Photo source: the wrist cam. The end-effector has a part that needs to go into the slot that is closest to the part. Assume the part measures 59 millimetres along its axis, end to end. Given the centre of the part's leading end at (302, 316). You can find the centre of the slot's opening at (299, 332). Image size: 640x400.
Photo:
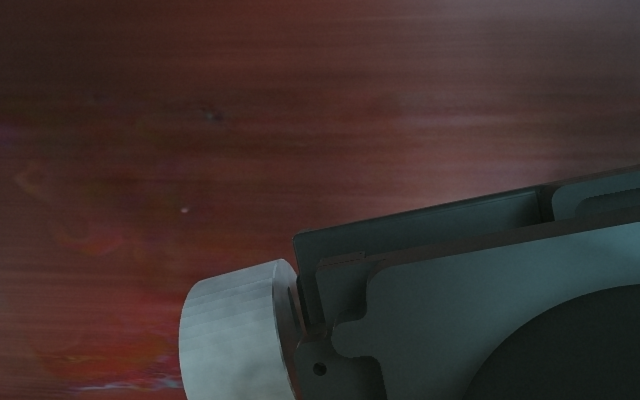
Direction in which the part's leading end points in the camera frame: [-0.98, 0.22, -0.04]
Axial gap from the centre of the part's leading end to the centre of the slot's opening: 2.8 mm
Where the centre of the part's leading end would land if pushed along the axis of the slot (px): (296, 317)
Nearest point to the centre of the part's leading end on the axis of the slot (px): (306, 330)
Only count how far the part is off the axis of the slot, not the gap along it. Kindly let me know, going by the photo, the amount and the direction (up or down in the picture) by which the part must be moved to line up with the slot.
Down, 6.0 mm
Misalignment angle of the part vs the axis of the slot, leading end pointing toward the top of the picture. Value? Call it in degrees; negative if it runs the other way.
0.8
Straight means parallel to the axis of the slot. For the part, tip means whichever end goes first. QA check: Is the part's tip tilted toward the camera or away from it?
The tip is tilted 8.9° toward the camera.
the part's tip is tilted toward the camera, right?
yes
